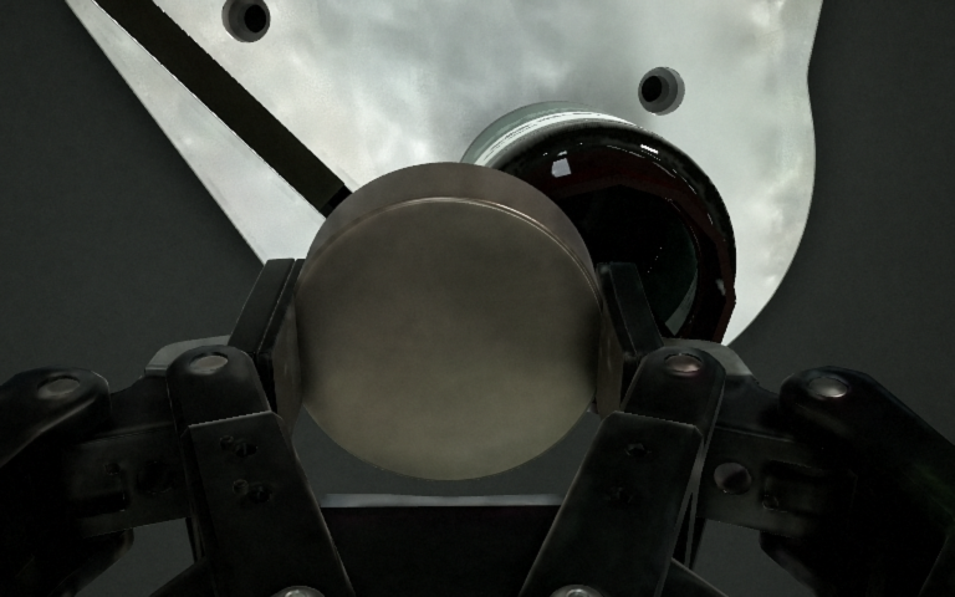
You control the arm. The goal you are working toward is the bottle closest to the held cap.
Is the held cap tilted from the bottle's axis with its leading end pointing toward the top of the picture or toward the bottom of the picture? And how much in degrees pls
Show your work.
Leading end at [448, 303]
10 mm back along its center line: [447, 328]
If it were straight, that would be at [449, 317]
The difference has a component of 11.1 px toward the bottom of the picture
At about 5.52 px/mm, that's 11.1 / 5.52 = 2.0 mm
Its rear end leans asin(2.0 / 10) = 12° that way, so its leading end points toward the top of the picture
=> 12 degrees up
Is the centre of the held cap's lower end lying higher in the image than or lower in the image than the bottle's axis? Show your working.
Leading end at [448, 303], bottle at [613, 298]
Gap along the axis ≈ 9.5 mm
Pushed straight on, it lands at [448, 290]
Its miss has a component of 9.0 px toward the top of the picture
Scale that way ≈ 5.02 px/mm
Offset = 9.0 / 5.02 = 1.8 mm
=> Higher
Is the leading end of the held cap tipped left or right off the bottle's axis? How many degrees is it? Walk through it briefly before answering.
Leading end at [448, 303]
10 mm back along its center line: [447, 328]
If it were straight, that would be at [449, 317]
The difference has a component of 1.5 px left
At about 5.72 px/mm, that's 1.5 / 5.72 = 0.3 mm
Its rear end leans asin(0.3 / 10) = 2° that way, so its leading end points right
=> 2 degrees right
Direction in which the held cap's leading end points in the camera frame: [0.00, -0.43, 0.90]
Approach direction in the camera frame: [-0.03, -0.24, 0.97]
